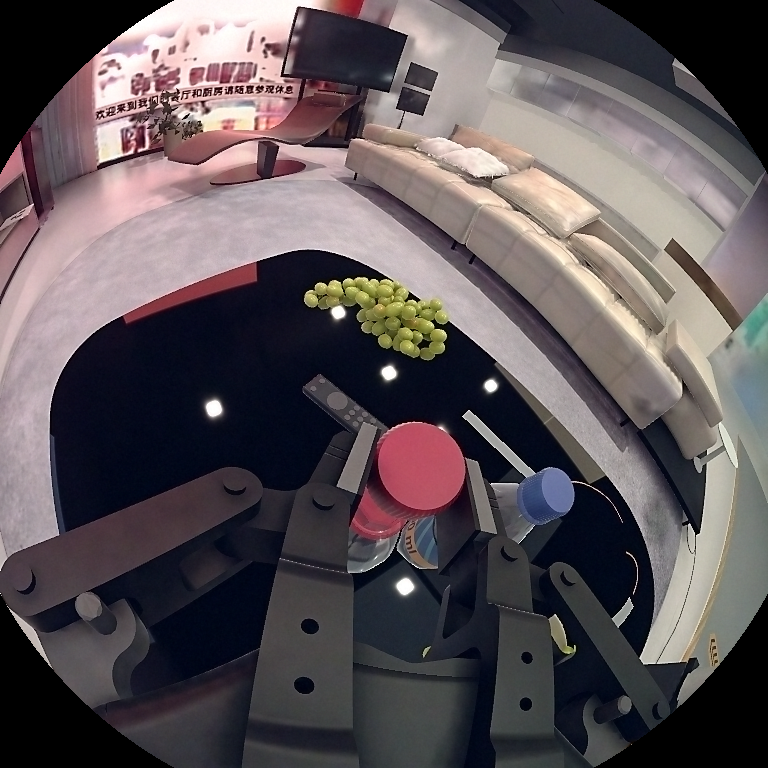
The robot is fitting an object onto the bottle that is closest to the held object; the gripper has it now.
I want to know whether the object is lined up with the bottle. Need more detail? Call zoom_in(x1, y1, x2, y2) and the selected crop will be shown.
zoom_in(320, 410, 460, 550)
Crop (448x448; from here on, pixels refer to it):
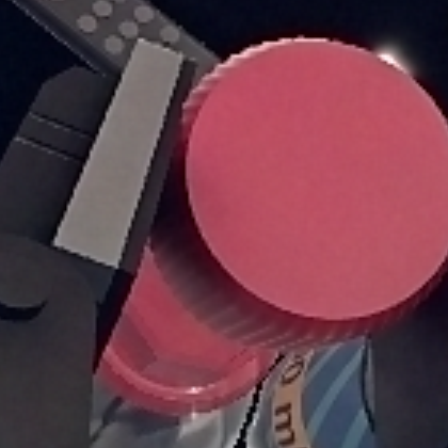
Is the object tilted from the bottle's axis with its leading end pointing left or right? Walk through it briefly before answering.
Leading end at x=284, y=214
10 mm back along its center line: x=312, y=190
If it were straight, that would be at x=317, y=182
The difference has a component of 5.8 px left
At about 9.59 px/mm, that's 5.8 / 9.59 = 0.6 mm
Its rear end leans asin(0.6 / 10) = 3° that way, so its leading end points right
So: Right
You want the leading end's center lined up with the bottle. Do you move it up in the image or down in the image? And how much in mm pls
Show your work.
Leading end at x=284, y=214, bottle at x=209, y=281
Gap along the axis ≈ 26.3 mm
Pushed straight on, it lands at x=219, y=275
Its miss has a component of 7.0 px up in the image
Scale that way ≈ 7.26 px/mm
Offset = 7.0 / 7.26 = 1.0 mm
So: 1.0 mm down
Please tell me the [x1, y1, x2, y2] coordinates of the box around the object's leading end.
[144, 83, 416, 353]
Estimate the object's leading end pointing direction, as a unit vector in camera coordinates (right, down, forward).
[-0.19, 0.50, 0.84]
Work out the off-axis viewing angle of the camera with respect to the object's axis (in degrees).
20
